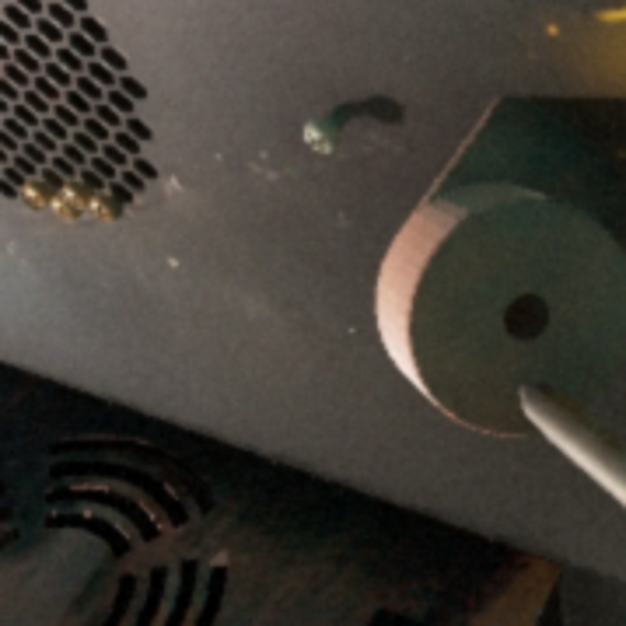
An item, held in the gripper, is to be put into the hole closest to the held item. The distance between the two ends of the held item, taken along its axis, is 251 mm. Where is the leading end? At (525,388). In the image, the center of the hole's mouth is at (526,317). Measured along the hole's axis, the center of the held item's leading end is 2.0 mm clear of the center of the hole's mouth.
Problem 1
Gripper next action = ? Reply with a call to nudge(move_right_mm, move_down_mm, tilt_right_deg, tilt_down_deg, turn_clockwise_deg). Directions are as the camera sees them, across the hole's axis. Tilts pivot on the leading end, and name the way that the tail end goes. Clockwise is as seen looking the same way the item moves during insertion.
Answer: nudge(0.9, -8.4, 0, -1, 0)
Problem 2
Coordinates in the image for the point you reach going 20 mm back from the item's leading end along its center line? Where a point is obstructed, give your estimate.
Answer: (580,435)
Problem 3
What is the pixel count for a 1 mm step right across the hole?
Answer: 7.8
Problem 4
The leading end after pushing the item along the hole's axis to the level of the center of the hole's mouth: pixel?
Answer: (520,385)
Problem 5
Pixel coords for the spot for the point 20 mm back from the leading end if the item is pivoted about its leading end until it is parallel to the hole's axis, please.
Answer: (579,431)
